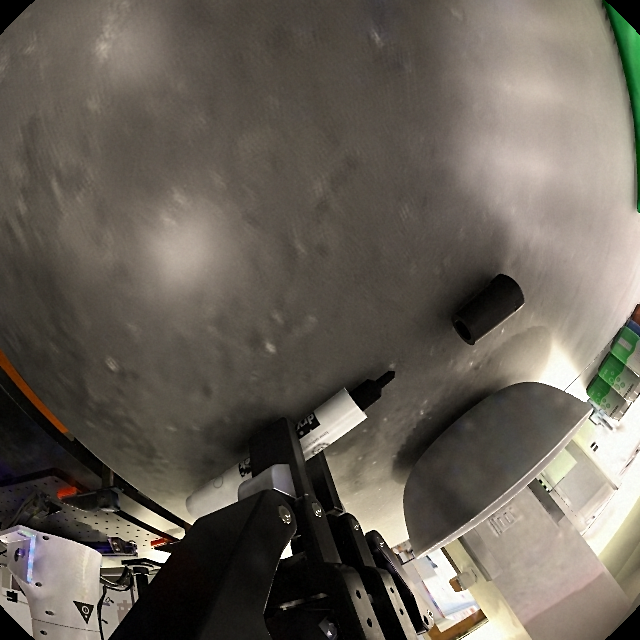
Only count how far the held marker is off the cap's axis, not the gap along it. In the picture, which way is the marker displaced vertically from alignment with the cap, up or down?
Up

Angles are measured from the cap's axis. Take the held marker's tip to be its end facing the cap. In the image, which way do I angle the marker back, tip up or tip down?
Tip down

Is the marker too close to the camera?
No.

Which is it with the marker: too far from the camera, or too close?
Too far from the camera, 1.9 mm.
